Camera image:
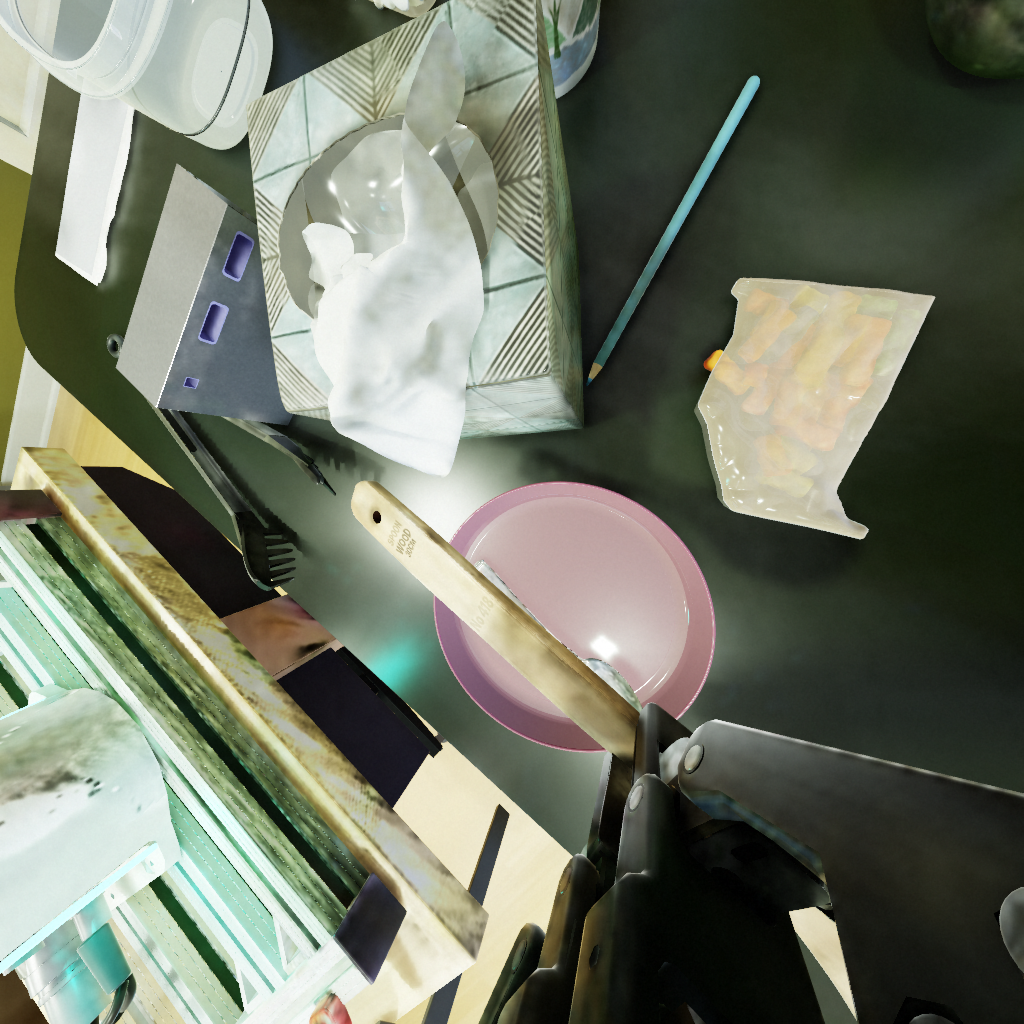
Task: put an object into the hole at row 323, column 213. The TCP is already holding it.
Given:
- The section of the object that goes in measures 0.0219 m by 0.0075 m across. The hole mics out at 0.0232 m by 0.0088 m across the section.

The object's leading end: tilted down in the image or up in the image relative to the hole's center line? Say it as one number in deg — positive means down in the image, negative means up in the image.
+1

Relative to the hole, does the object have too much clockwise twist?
No.

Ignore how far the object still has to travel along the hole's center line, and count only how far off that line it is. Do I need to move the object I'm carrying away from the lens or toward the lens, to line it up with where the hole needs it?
I need to move it away from the lens.

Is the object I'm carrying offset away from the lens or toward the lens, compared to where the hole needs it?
It's offset toward the lens.

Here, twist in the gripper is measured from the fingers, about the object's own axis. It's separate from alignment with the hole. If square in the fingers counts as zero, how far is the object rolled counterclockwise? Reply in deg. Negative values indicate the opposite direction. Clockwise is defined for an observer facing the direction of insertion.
+10

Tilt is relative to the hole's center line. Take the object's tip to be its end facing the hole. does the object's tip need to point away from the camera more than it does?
no

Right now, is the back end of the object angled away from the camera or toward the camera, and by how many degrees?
Toward the camera, 15 degrees
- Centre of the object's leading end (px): x=358, y=492
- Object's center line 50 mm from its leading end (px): x=421, y=551
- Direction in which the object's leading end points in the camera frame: [-0.74, -0.54, 0.39]

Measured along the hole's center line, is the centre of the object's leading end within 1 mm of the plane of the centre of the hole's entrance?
No
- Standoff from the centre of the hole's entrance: 157 mm
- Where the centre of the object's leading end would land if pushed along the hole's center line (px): x=171, y=319
